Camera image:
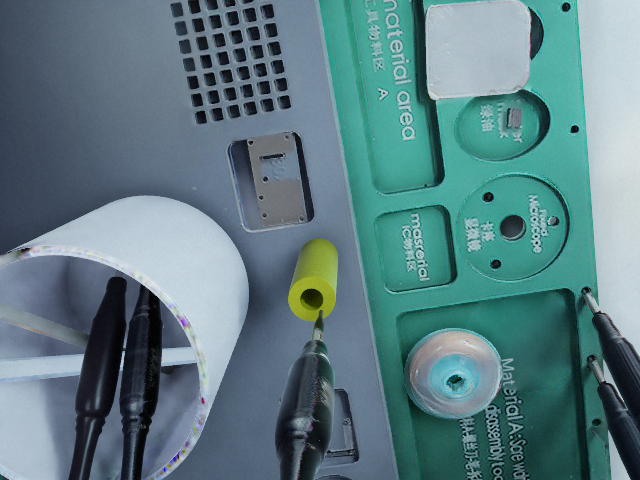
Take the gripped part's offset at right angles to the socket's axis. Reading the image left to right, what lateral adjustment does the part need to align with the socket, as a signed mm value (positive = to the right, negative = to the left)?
-3.8 mm

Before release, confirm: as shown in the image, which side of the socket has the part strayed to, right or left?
Right

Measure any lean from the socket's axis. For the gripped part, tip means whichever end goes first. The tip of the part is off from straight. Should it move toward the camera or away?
toward

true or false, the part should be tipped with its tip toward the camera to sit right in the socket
true

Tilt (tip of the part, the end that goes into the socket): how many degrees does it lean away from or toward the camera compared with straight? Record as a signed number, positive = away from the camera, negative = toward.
2°

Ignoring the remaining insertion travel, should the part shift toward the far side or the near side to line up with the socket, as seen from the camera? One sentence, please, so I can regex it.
It should shift toward the near side.
